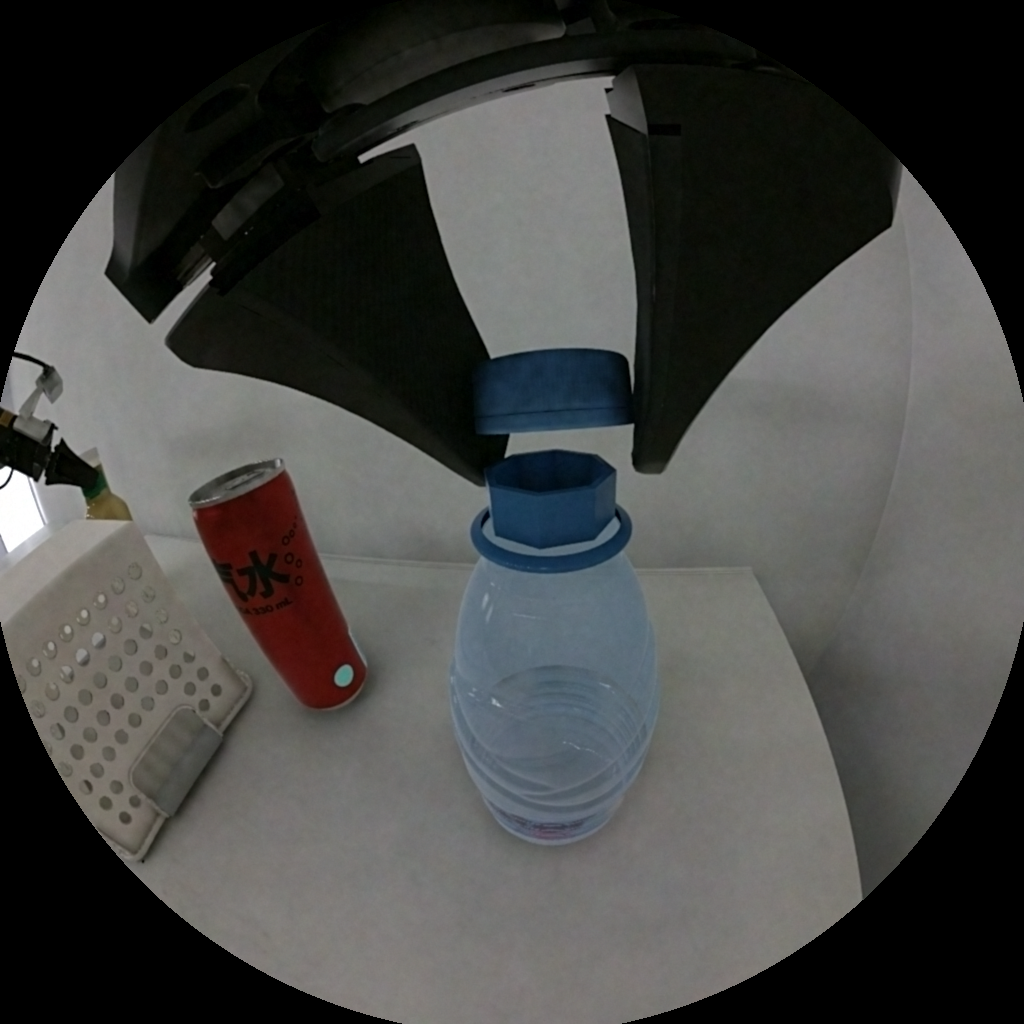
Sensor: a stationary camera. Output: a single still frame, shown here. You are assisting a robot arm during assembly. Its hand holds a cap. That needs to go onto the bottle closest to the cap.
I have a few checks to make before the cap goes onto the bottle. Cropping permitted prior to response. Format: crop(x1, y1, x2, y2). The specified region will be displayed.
crop(450, 310, 690, 550)
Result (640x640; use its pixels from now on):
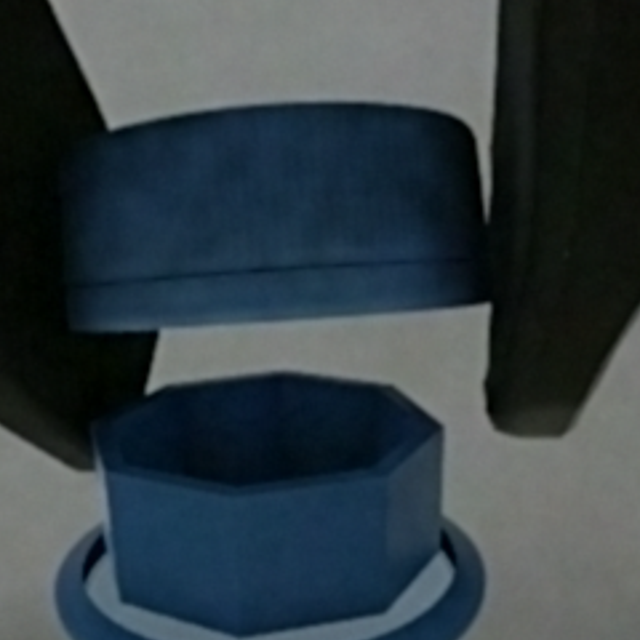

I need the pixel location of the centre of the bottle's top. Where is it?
(261, 421)

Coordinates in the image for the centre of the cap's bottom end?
(281, 311)

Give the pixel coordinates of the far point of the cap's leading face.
(278, 304)

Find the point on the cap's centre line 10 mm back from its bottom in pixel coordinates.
(270, 178)

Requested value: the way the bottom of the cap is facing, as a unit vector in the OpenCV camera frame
[0.09, 0.96, 0.26]

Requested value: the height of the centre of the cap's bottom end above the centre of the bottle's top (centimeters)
0.65

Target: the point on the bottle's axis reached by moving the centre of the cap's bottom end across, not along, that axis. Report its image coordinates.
(256, 332)

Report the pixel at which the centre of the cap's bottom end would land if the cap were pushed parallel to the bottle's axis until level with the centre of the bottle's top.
(285, 394)

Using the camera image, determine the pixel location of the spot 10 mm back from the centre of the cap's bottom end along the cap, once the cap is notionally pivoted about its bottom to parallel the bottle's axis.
(272, 177)

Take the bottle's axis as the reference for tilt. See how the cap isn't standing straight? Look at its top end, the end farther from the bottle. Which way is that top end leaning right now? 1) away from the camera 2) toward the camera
1

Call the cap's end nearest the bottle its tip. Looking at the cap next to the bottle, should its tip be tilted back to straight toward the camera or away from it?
Its tip should be tilted back away from the camera.

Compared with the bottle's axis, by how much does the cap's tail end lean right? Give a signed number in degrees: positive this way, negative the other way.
-1

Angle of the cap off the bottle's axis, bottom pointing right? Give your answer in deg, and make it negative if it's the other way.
1

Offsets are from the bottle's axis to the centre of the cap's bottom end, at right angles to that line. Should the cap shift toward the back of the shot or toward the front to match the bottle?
Toward the front

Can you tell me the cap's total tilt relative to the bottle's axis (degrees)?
11
